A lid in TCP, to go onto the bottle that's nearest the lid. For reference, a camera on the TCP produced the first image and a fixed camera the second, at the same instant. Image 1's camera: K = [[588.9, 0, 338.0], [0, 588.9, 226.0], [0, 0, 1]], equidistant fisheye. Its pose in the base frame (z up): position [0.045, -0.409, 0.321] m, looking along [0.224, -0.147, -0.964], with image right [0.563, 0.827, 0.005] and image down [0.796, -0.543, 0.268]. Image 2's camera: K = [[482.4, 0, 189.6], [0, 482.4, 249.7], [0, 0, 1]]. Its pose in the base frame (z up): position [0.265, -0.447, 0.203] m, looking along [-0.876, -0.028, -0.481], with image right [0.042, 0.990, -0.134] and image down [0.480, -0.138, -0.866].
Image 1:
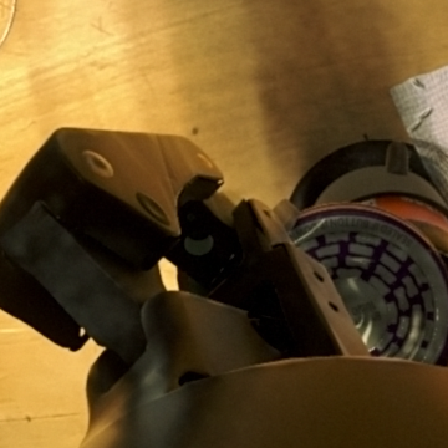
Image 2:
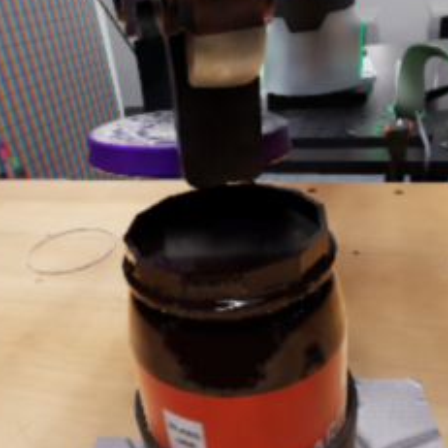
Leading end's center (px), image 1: (345,310)
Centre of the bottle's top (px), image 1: (407,344)
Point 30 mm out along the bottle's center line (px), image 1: (418,389)
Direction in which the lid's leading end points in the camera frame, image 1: [-0.02, -0.15, 0.99]
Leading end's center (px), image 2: (189,151)
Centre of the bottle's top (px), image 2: (223,221)
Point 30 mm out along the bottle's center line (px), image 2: (212,120)
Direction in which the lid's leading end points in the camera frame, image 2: [0.06, 0.91, 0.40]
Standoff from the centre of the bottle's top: 13.8 mm
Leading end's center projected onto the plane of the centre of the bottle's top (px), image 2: (194,189)
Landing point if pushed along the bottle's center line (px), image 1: (344,294)
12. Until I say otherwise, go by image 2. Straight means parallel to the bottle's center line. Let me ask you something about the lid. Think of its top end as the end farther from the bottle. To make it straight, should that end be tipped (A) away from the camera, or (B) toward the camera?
B
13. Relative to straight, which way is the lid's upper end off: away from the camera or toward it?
Its upper end is off away from the camera.
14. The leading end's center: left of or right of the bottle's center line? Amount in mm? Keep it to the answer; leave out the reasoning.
Left, 7.9 mm
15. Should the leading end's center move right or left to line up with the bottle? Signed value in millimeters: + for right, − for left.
7.9
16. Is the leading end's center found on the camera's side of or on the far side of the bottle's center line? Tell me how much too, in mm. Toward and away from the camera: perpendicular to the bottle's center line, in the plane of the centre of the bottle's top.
Far side, 27.8 mm
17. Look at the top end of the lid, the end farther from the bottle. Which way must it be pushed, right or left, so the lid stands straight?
Left
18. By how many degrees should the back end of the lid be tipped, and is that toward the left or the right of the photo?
4°, toward the left.
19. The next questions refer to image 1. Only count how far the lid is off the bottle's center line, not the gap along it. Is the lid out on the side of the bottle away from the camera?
No
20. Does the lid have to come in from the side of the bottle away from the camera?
No
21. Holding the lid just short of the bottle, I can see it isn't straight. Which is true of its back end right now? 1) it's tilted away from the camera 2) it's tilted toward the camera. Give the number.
2
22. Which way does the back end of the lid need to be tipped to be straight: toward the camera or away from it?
The back end needs to be tipped away from the camera.
